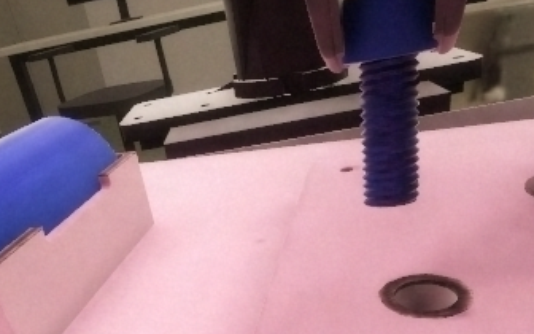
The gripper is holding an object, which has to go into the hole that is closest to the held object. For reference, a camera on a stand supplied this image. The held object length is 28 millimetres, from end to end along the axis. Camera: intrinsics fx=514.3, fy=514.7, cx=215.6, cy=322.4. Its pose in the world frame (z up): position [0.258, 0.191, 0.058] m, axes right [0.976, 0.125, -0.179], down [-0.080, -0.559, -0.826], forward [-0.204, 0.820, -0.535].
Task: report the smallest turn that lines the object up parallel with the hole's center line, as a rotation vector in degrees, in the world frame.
[8, 0, 0]
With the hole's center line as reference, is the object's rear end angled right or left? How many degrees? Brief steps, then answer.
Leading end at (390, 201)
20 mm back along its center line: (388, 58)
If it were straight, that would be at (391, 59)
The difference has a component of 3.8 px left
At about 7.8 px/mm, that's 3.8 / 7.8 = 0.5 mm
Its rear end leans asin(0.5 / 20) = 1° that way, so its leading end points right
Answer: left, 1°
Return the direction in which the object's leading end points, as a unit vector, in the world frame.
[0.00, -0.15, -0.99]
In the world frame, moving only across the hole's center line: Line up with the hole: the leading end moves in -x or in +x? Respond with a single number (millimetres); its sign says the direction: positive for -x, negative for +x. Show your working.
Move right ≈ 5.2 mm, along [0.98, -0.18, 0.00]
Move away from the camera ≈ -9.8 mm, along [0.18, 0.98, 0.00]
x: 5.2 × 0.98 + -9.8 × 0.18 = 3.3 mm
Answer: -3.3
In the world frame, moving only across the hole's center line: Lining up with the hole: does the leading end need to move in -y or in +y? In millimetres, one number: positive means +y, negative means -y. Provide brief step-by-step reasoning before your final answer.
Move right ≈ 5.2 mm, along [0.98, -0.18, 0.00]
Move away from the camera ≈ -9.8 mm, along [0.18, 0.98, 0.00]
y: 5.2 × -0.18 + -9.8 × 0.98 = -10.5 mm
Answer: -10.5
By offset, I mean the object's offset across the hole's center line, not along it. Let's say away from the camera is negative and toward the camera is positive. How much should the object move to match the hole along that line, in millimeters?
+9.8 mm
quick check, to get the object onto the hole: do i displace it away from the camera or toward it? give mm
toward the camera, 9.8 mm
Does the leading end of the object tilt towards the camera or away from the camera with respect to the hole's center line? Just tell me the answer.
towards
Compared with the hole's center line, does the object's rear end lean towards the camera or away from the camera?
away
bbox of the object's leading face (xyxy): [363, 194, 419, 208]
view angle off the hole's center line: 59°
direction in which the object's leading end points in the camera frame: [0.16, 0.90, 0.41]
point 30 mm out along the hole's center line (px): (435, 75)
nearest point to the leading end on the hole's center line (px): (428, 226)
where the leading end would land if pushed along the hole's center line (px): (390, 264)
